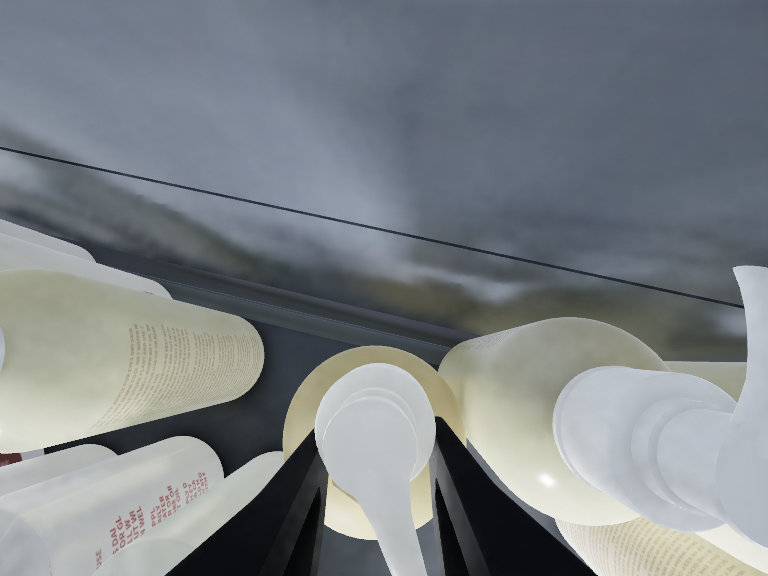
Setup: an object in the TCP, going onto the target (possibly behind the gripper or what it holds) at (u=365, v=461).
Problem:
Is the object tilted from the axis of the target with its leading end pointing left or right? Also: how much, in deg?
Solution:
Left, 0.9°

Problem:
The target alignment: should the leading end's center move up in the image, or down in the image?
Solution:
Down

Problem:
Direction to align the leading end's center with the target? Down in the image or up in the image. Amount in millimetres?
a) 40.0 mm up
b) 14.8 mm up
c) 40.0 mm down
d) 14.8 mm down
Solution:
d
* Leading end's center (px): [378, 415]
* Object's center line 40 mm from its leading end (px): [369, 449]
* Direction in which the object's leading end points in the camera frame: [0.03, 0.16, 0.99]

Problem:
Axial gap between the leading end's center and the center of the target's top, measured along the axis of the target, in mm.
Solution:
Hard to tell when looking along the axis: probably 4 to 18 mm. A look from the side would help.
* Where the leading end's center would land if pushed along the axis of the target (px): [380, 410]
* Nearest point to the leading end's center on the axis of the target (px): [362, 470]
